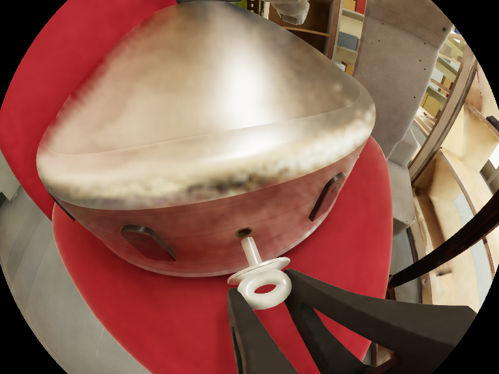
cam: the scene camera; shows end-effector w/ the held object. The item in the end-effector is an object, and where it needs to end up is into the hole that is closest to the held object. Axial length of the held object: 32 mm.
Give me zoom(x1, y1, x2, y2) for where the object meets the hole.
zoom(200, 200, 310, 310)
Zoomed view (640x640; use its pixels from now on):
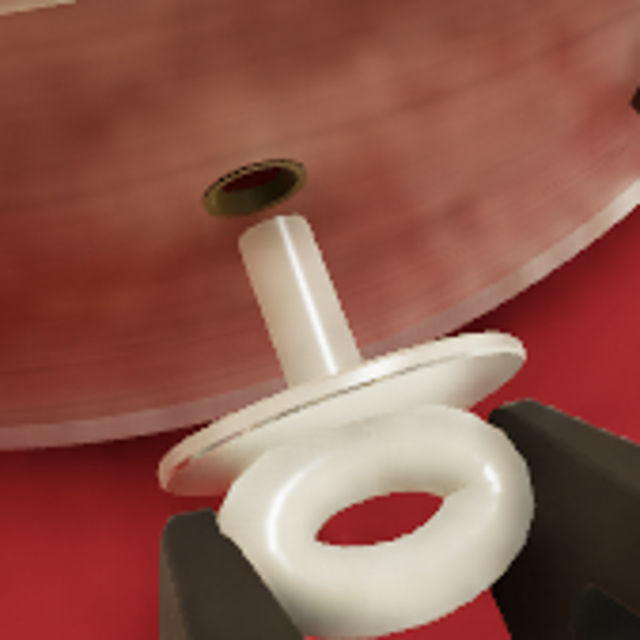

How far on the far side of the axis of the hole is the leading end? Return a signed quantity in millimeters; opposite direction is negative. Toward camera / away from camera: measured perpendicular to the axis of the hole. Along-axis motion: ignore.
4.9

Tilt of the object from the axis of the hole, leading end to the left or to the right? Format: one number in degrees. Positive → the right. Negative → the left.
-1

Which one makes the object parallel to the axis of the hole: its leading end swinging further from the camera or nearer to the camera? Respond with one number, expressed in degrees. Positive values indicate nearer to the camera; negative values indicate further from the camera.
0
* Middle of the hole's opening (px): (255, 192)
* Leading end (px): (272, 232)
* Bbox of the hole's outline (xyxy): [215, 169, 296, 213]
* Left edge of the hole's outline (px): (214, 206)
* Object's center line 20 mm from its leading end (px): (364, 475)
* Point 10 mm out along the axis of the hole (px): (299, 314)
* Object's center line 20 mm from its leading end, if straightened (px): (361, 476)
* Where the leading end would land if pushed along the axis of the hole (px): (266, 216)
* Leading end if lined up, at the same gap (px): (262, 209)
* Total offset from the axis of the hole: 4.9 mm
